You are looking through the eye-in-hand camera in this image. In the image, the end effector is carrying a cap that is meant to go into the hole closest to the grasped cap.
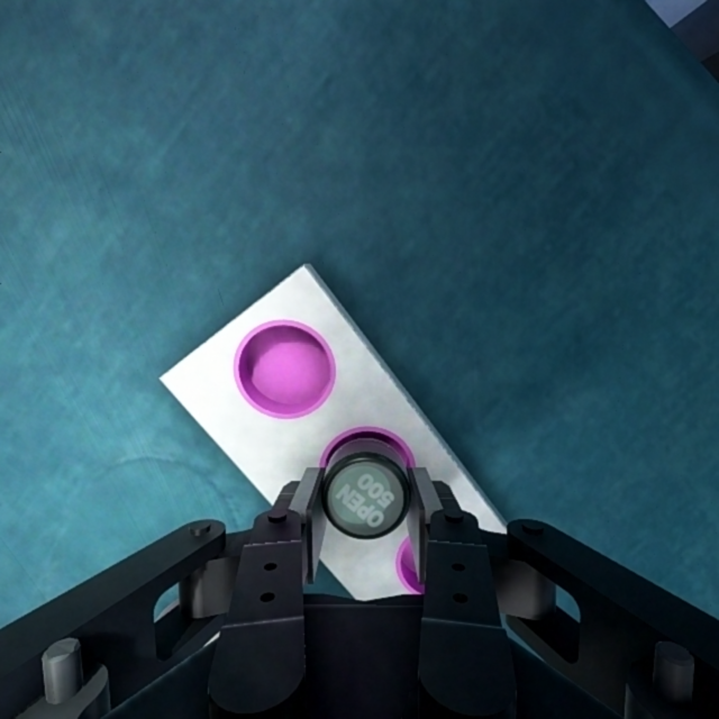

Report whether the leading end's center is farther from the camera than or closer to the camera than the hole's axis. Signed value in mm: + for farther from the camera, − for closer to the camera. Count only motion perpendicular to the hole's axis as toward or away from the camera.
0.2

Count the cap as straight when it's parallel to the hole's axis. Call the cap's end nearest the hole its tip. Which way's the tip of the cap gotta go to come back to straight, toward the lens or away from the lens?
Toward

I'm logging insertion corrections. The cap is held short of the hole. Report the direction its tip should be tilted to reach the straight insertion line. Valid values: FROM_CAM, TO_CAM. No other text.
TO_CAM
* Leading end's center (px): (366, 477)
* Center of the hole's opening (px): (367, 471)
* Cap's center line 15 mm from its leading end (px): (366, 493)
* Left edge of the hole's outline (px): (324, 473)
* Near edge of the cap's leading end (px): (364, 437)
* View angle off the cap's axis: 21°
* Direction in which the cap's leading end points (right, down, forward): [0.02, -0.09, 1.00]
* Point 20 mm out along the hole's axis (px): (368, 501)
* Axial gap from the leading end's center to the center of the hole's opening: 3.7 mm
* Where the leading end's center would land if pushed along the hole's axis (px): (366, 472)
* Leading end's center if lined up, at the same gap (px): (367, 476)
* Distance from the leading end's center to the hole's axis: 0.4 mm
